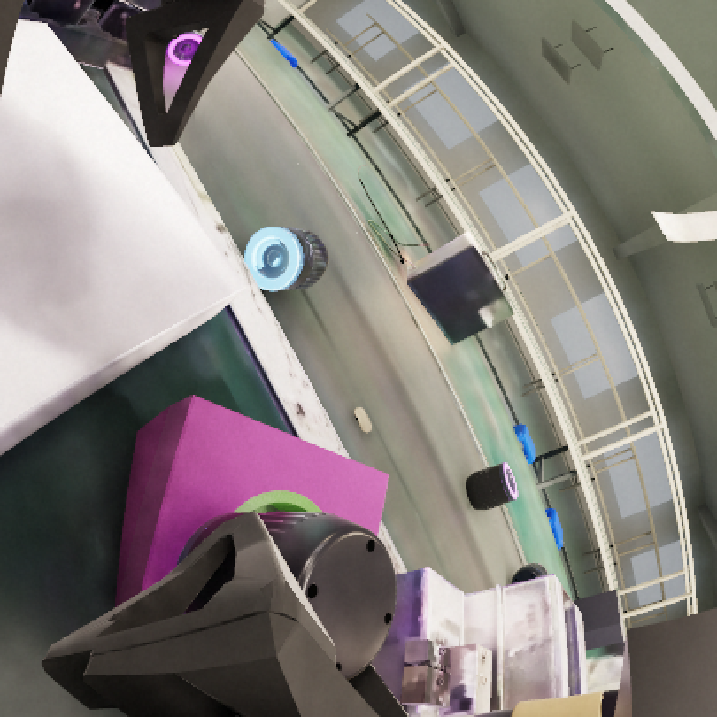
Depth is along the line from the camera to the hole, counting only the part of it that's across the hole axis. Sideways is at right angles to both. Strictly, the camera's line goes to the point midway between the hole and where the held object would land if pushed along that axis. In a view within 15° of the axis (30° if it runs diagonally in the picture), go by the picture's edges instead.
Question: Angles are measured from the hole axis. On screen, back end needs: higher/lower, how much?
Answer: Lower, 5°
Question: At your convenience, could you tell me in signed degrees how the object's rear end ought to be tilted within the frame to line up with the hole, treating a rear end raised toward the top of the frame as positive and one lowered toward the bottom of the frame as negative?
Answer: -5°
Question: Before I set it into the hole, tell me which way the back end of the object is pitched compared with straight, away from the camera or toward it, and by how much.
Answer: Away from the camera by 7°
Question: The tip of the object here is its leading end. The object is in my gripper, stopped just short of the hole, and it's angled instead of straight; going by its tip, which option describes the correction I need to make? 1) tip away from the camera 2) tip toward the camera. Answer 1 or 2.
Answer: 1
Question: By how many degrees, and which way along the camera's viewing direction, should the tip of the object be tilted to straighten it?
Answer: 7° away from the camera
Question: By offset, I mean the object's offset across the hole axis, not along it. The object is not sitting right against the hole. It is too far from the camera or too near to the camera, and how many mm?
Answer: Too near to the camera, by 25.9 mm.
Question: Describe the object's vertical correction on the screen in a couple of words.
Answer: Move it up
